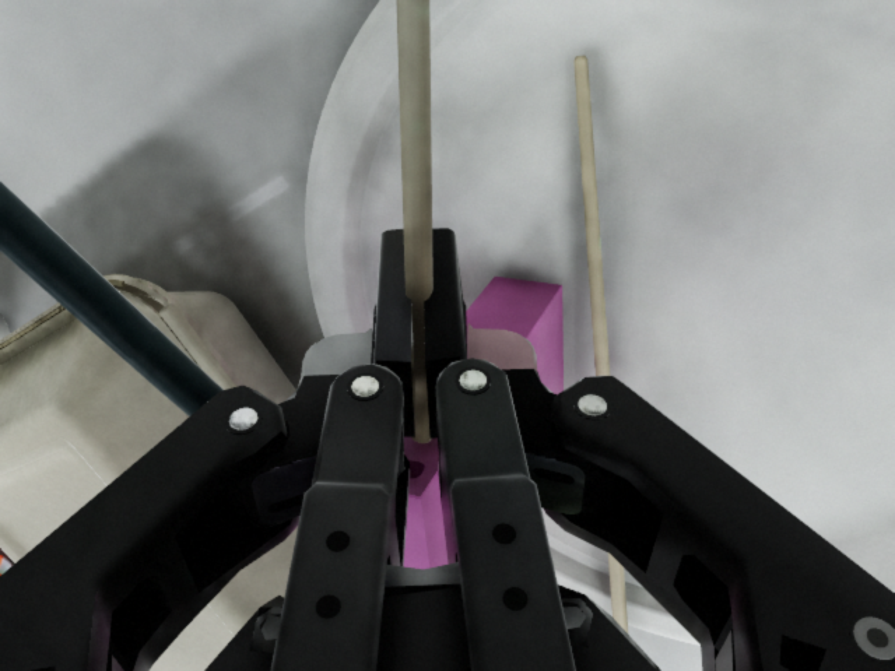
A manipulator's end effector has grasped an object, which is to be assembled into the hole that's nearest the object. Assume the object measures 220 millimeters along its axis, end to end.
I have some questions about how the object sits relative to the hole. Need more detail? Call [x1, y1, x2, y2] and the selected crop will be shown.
[290, 320, 490, 520]
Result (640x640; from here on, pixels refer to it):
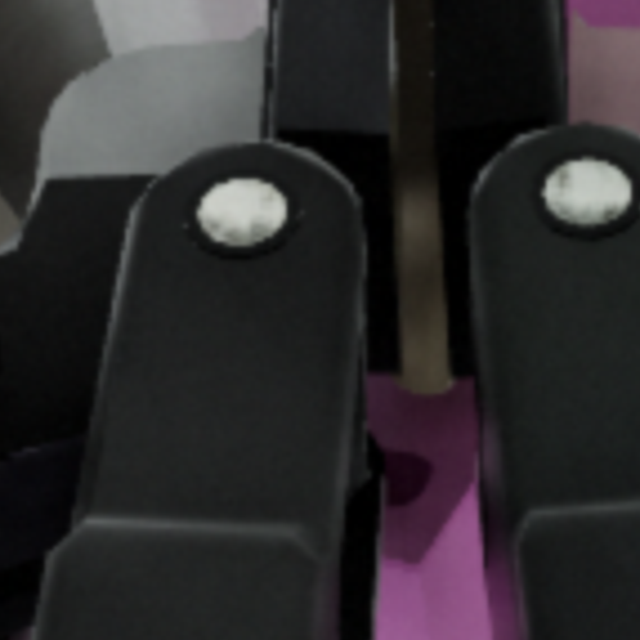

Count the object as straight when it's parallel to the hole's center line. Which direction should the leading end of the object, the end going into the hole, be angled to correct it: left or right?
right

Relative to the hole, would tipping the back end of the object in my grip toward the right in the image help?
No

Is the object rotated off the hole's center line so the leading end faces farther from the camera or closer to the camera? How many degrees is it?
farther, 13°

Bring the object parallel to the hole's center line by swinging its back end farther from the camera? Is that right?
yes

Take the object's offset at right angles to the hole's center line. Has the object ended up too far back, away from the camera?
Yes

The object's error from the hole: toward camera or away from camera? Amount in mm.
Away from camera, 9 mm.

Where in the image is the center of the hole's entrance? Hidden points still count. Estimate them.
(388, 477)

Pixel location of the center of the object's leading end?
(425, 371)

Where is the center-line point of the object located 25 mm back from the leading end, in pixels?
(419, 109)

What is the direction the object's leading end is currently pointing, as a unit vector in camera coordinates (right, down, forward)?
[-0.01, 0.72, 0.69]

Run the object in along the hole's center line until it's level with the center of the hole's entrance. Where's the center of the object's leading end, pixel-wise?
(426, 384)

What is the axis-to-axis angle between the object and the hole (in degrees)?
13°
